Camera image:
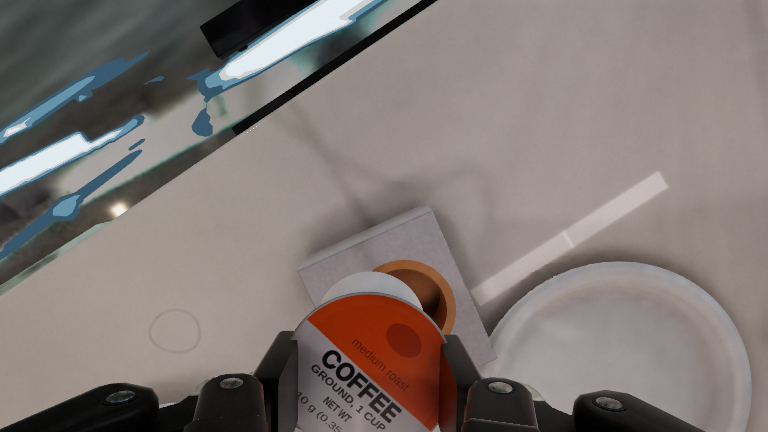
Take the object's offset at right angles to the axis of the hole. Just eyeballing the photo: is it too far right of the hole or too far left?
It's too far left.
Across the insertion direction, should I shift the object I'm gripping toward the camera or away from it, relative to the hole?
I should shift it away from the camera.
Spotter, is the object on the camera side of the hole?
Yes
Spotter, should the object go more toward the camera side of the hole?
No
